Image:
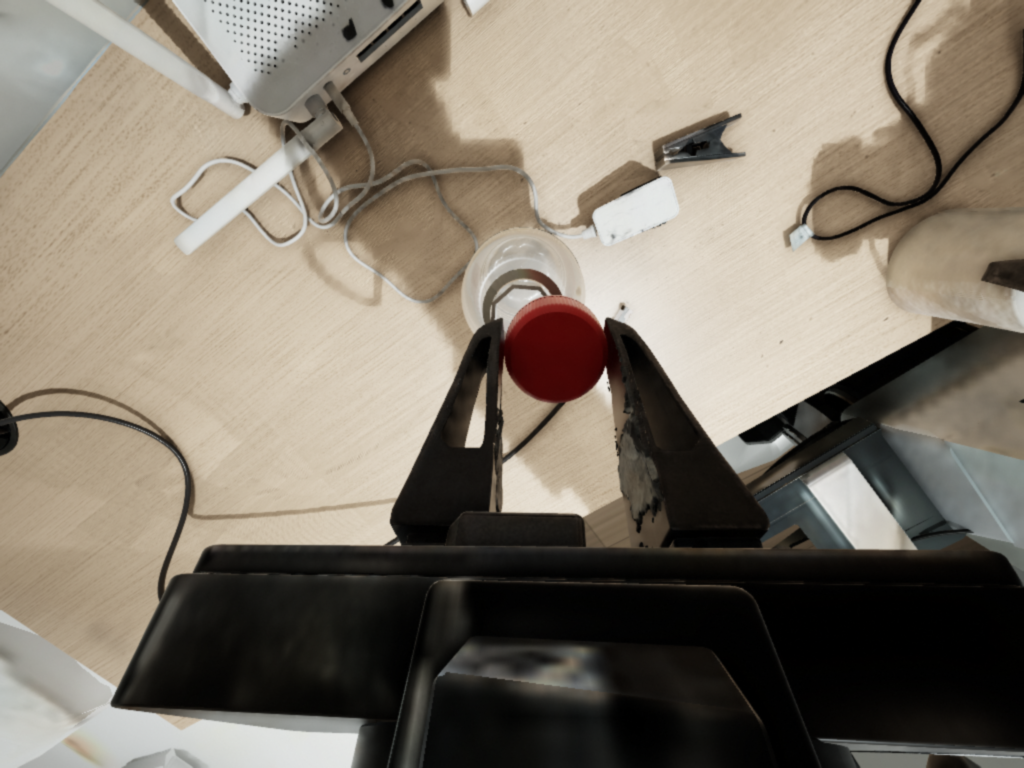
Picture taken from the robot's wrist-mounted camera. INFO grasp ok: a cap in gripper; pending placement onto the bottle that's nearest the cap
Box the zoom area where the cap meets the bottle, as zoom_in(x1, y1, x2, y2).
zoom_in(450, 220, 670, 440)
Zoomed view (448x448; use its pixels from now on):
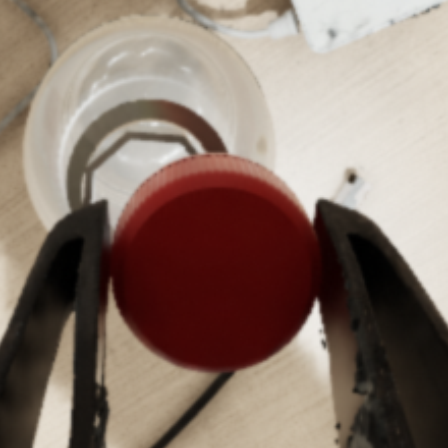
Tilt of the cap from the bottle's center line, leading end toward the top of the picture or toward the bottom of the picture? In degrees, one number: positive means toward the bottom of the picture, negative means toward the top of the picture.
0
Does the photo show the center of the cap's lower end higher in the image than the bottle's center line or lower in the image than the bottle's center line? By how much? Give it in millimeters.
4 mm lower
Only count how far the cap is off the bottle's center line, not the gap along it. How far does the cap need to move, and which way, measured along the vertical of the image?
4 mm toward the top
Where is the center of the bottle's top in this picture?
(150, 201)
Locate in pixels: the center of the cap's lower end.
(210, 250)
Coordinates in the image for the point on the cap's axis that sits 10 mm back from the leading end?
(214, 267)
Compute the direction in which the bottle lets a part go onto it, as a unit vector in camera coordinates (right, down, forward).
[0.02, -0.34, 0.94]
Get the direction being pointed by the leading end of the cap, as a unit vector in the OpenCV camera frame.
[0.05, -0.35, 0.94]
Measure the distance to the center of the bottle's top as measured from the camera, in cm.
14.5 cm
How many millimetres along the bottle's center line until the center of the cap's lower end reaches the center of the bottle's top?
Can't tell exactly from nearly end-on: about 8 to 23 mm. A look from the side would settle it.
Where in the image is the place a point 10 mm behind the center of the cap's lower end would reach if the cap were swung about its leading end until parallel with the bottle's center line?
(216, 267)
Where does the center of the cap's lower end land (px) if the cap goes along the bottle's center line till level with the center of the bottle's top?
(202, 225)
